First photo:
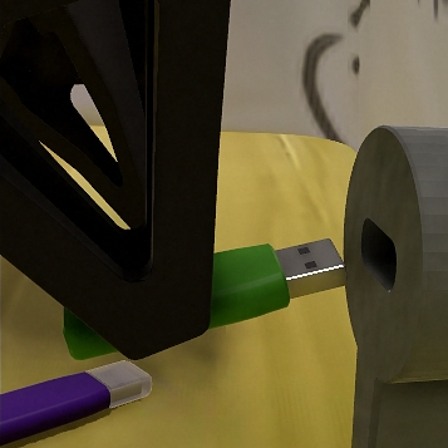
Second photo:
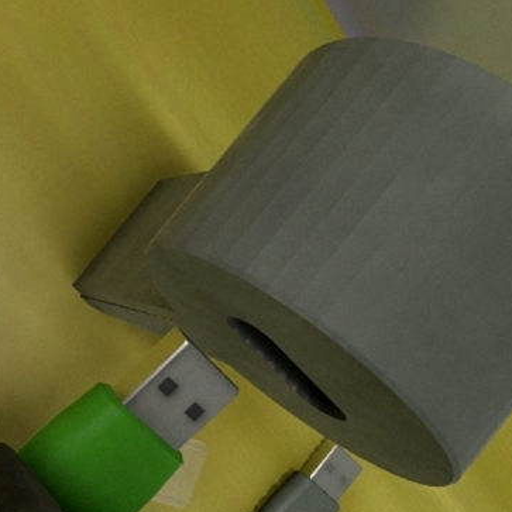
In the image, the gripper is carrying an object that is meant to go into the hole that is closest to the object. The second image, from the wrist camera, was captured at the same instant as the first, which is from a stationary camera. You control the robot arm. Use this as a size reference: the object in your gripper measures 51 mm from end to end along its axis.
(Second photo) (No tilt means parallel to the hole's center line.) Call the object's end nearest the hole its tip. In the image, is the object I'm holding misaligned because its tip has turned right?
Yes
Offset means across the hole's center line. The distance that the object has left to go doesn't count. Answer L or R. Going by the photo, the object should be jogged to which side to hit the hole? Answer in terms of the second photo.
R
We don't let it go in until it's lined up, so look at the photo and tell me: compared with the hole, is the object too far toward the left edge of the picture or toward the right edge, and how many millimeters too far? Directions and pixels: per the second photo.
Toward the left edge, 8 mm
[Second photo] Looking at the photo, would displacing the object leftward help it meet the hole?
No
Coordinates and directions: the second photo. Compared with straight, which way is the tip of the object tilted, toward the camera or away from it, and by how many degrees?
Toward the camera, 11°
